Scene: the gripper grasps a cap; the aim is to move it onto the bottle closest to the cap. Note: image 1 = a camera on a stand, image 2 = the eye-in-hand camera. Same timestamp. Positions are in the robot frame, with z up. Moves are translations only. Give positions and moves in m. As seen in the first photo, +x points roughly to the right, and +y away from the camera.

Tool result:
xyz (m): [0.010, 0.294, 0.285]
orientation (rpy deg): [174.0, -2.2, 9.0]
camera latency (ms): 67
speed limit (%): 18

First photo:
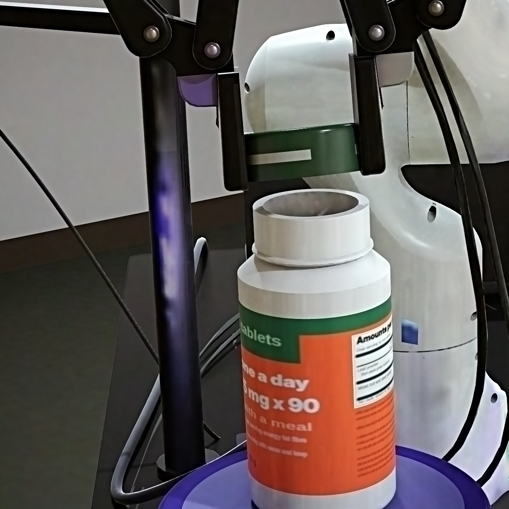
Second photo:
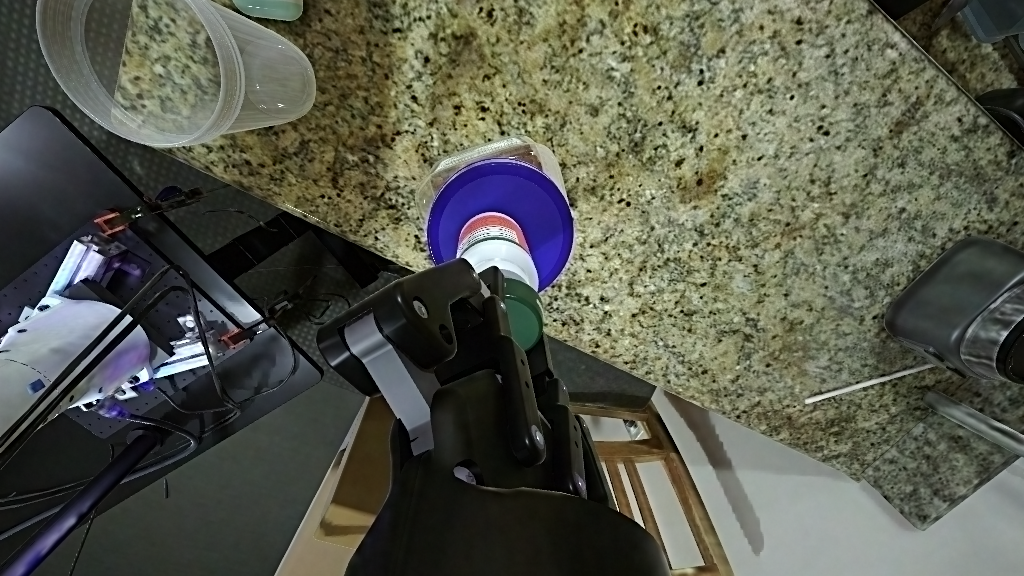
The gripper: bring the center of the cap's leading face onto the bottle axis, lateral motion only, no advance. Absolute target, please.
[0.011, 0.298, 0.285]
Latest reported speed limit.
18%
